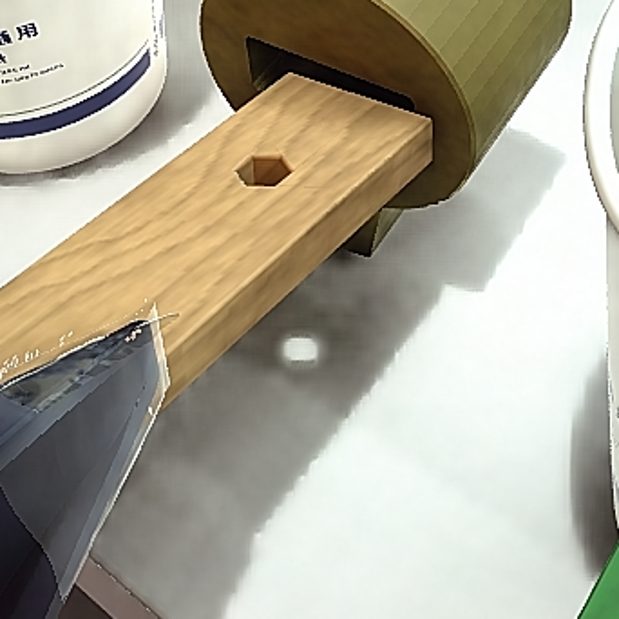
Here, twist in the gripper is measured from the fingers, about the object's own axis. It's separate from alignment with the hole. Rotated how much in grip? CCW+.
-6.9°
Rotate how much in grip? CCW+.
+6.9°
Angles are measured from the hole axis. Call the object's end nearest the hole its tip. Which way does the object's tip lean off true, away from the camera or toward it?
Away
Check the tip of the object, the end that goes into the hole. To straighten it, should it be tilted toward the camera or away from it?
Toward the camera
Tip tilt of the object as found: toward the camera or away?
As found, the tip is tilted 9.8° away from the camera.
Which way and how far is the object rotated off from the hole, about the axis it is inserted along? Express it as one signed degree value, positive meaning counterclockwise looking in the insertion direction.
+6.0°
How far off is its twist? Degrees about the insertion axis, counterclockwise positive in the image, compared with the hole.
+6.0
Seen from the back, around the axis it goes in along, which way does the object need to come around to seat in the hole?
Clockwise
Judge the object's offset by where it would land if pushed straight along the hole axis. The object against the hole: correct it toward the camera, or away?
away
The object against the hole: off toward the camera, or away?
toward the camera
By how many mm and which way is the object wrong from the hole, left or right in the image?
6 mm right
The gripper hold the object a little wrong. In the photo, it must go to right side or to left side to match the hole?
Left side
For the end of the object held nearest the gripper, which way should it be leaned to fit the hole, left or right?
right
